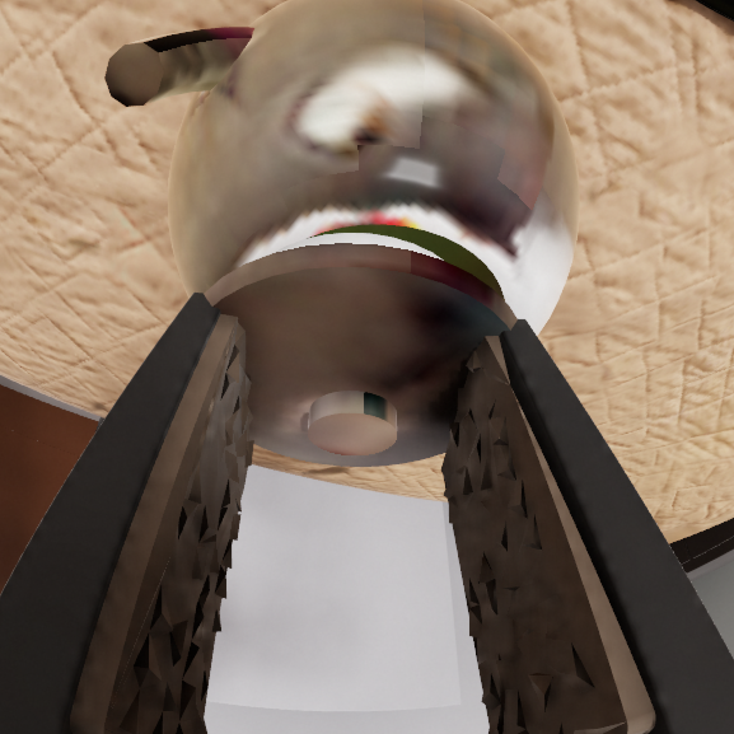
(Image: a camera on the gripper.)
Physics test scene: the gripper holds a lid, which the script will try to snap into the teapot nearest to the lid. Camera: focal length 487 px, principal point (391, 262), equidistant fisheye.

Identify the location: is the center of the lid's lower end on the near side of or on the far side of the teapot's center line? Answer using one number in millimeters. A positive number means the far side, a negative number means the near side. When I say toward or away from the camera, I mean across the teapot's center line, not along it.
-2.2
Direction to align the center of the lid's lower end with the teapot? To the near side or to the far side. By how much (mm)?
far side, 2.2 mm
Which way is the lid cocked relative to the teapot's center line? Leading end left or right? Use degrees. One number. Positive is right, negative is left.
0.8
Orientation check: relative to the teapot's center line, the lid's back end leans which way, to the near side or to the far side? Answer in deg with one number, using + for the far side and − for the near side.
1.1
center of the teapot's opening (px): (376, 332)
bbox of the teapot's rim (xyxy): [244, 224, 505, 405]
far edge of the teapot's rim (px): (374, 405)
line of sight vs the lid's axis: 48.6°
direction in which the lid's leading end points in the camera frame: [-0.02, -0.65, 0.76]
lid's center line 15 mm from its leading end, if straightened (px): (354, 417)
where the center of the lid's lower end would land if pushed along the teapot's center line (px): (355, 322)
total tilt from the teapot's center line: 1.4°
